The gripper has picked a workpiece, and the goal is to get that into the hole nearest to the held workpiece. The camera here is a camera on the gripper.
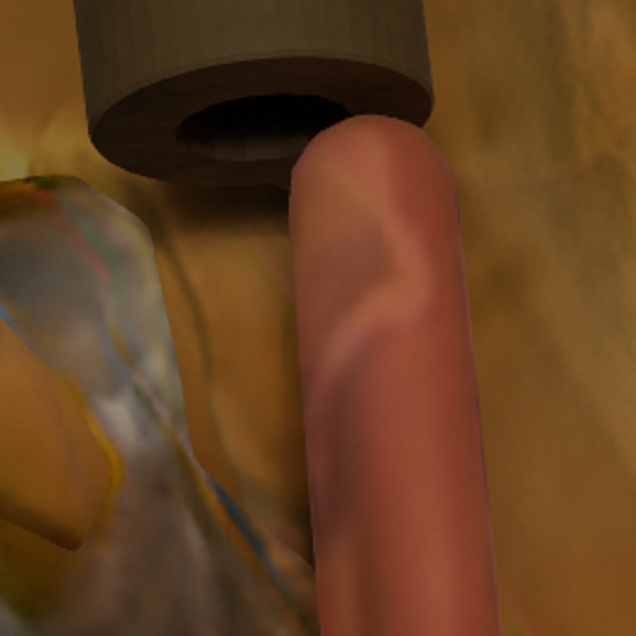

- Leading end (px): (364,122)
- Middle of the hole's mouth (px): (264,129)
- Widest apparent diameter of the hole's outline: 177 px
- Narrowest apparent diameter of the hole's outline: 64 px
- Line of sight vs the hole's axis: 70°
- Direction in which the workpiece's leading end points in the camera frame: [-0.08, -0.98, 0.17]
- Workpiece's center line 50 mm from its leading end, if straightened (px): (420,569)
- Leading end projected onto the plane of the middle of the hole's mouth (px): (362,107)
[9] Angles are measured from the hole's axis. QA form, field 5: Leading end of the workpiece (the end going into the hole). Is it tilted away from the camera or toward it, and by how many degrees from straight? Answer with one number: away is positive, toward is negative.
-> 8°
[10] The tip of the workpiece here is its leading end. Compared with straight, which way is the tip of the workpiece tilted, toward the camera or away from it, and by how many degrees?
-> Away from the camera, 8°
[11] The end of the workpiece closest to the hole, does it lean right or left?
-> It leans right.
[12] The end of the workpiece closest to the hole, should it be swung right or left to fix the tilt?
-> It should be swung left.
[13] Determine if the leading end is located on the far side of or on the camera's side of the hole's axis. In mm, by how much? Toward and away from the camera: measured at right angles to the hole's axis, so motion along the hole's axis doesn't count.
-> Camera's side, 3 mm
